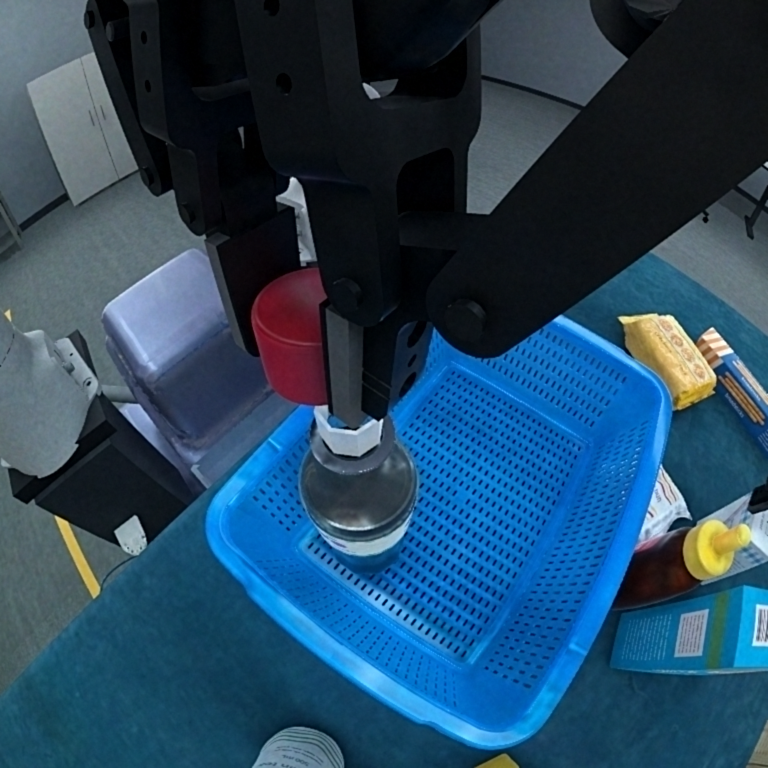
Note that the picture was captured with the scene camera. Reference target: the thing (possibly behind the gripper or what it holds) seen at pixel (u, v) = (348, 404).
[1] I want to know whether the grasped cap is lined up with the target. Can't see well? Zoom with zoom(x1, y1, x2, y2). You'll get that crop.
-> zoom(130, 220, 440, 530)
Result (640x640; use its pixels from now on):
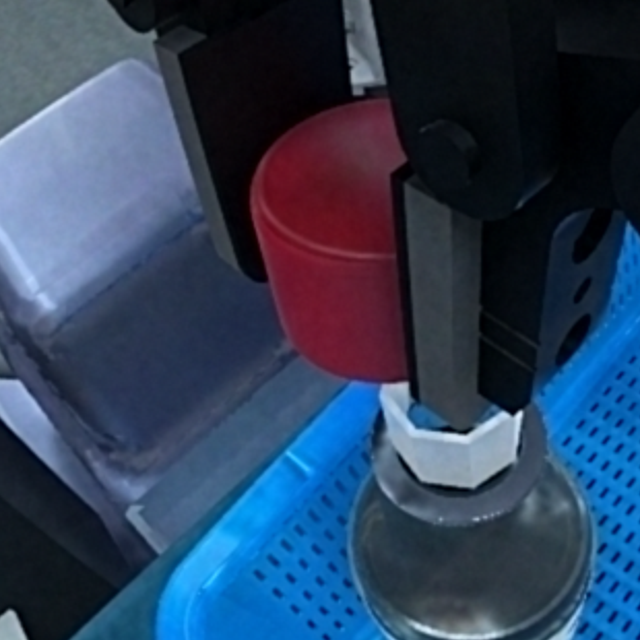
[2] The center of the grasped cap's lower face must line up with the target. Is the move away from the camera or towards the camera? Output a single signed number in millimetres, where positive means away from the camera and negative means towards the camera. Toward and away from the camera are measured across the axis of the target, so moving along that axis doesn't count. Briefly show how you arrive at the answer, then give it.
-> Bottom at [390, 291], target at [451, 380]
Gap along the axis ≈ 31.7 mm
Pushed straight on, it lands at [415, 411]
Its miss has a component of 25.3 px towards the camera
Scale that way ≈ 5.22 px/mm
Offset = 25.3 / 5.22 = 4.8 mm
Answer: 4.8
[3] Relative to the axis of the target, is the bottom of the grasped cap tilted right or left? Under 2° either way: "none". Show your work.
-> Bottom at [390, 291]
20 mm back along its center line: [377, 172]
If it were straight, that would be at [369, 180]
The difference has a component of 8.8 px right
At about 8.94 px/mm, that's 8.8 / 8.94 = 1.0 mm
Its rear end leans asin(1.0 / 20) = 3° that way, so its bottom points left
Answer: left
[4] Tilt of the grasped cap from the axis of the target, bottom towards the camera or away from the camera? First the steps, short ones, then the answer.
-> If it were straight, the grasped cap would be seen about 39° from end-on
It's seen about 42° from end-on
Its rear end leans 42 - 39 = 3° away from the camera, so its bottom points towards the camera
Answer: towards
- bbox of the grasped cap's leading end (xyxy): [279, 213, 504, 384]
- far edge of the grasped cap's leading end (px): [381, 214]
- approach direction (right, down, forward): [-0.01, 0.57, 0.82]
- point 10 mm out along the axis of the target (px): [447, 346]
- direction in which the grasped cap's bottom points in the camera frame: [-0.05, 0.62, 0.78]
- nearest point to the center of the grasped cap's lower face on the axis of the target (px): [436, 255]
